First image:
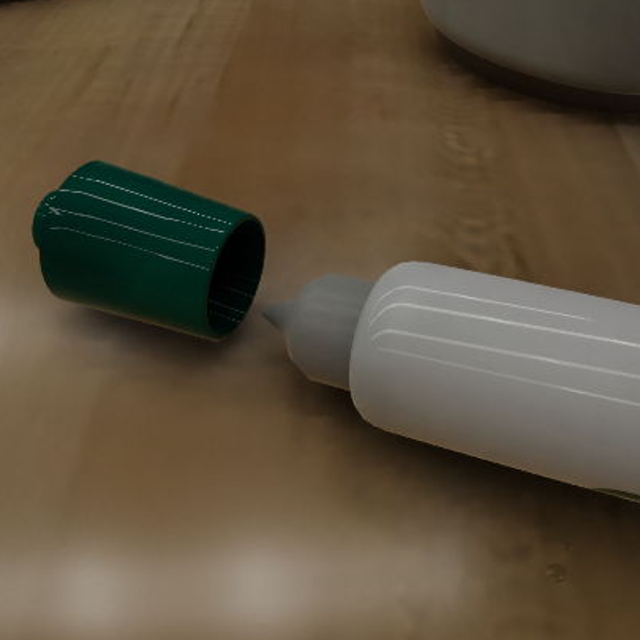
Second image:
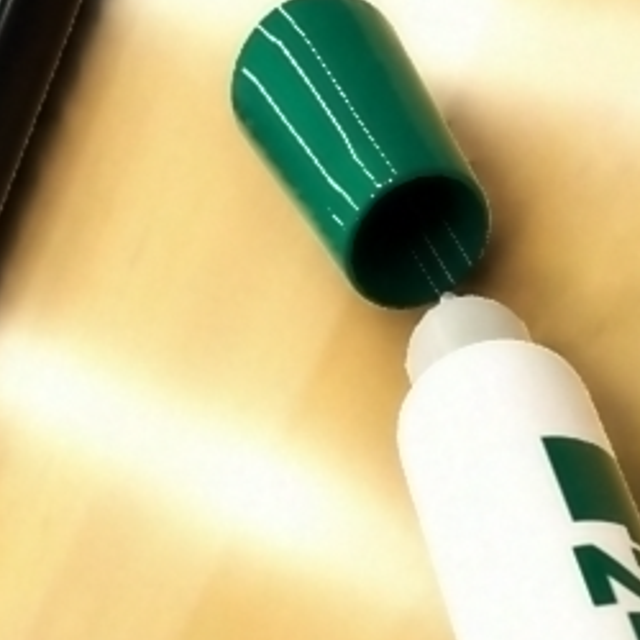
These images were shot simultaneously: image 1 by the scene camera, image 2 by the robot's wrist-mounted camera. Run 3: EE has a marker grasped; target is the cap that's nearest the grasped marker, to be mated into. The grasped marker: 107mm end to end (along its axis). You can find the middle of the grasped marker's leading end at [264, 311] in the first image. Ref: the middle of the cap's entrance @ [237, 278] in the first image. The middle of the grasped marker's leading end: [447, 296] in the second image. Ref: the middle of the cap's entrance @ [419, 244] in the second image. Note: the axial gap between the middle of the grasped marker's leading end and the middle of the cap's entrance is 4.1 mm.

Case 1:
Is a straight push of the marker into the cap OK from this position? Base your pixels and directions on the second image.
No. Tilt the marker's tail end 8.9° right and 9.3° farther from the camera, pivoting on its leading end. Move the marker 2.8 mm closer to the camera. Then push it straight in.

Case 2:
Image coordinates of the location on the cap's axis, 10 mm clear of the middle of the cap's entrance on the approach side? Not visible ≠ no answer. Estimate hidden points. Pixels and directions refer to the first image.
[318, 303]

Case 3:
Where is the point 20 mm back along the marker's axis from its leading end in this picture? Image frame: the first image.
[428, 351]

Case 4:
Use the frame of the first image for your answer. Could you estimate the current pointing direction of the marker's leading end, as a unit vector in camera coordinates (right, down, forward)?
[-0.85, -0.20, 0.49]

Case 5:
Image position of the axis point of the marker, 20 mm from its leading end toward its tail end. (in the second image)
[504, 452]

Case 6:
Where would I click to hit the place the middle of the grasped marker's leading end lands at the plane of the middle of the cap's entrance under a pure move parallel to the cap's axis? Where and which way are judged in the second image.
[428, 266]

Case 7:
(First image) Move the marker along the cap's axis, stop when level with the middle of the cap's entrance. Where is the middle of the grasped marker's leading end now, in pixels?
[233, 301]
